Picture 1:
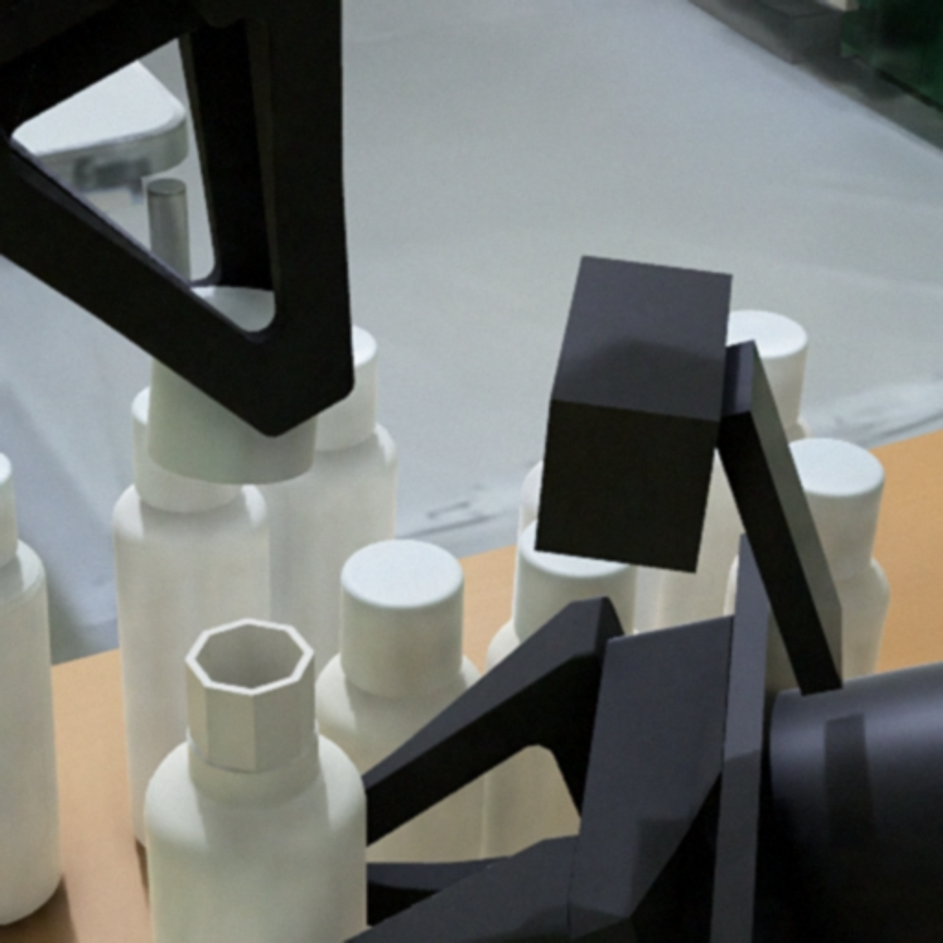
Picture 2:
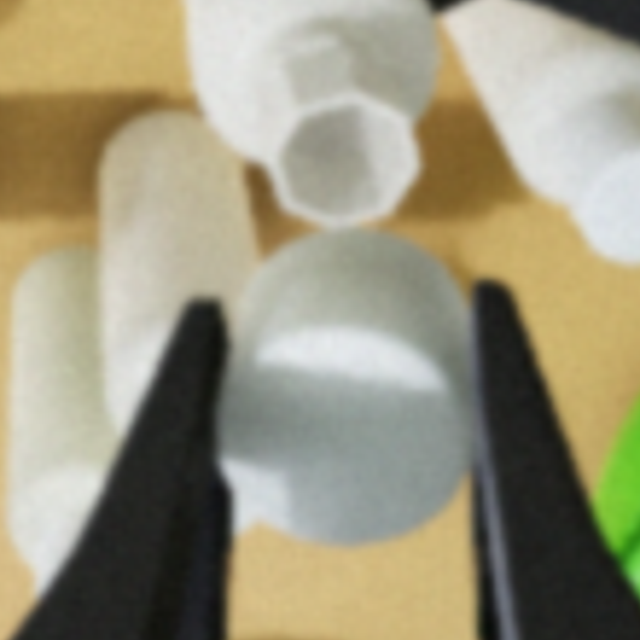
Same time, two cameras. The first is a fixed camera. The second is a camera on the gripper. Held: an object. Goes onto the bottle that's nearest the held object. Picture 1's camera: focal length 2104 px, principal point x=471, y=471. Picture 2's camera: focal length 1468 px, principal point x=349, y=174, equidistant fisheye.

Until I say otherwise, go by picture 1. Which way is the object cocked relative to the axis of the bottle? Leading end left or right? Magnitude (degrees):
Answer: 6° left
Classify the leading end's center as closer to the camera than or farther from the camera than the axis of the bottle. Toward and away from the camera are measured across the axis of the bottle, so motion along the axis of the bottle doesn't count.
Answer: farther
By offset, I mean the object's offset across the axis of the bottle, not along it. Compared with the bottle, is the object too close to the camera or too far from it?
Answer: Too far
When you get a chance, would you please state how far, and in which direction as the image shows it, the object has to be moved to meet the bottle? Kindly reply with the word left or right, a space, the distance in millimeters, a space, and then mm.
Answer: right 2 mm
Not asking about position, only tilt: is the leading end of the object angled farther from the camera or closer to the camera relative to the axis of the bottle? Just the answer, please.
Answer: closer
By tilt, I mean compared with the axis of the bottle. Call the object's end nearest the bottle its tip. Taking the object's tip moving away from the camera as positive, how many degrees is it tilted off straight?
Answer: -12°
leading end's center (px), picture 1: x=230, y=455
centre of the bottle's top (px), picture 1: x=249, y=655
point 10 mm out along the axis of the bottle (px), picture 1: x=248, y=603
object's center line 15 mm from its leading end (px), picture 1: x=237, y=360
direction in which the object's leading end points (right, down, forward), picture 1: [-0.11, 0.93, 0.34]
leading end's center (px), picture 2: x=353, y=332
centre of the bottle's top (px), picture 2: x=344, y=162
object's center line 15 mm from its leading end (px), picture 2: x=347, y=403
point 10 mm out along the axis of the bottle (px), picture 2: x=356, y=202
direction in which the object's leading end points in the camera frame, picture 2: [0.04, -0.37, 0.93]
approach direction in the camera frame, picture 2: [-0.14, -0.49, 0.86]
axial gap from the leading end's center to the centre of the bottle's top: 35 mm
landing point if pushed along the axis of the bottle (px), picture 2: x=314, y=174
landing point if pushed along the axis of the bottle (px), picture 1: x=236, y=642
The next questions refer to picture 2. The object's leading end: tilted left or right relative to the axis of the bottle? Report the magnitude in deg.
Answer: 8° right
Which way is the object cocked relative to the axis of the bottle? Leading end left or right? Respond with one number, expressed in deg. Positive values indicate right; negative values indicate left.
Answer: 8
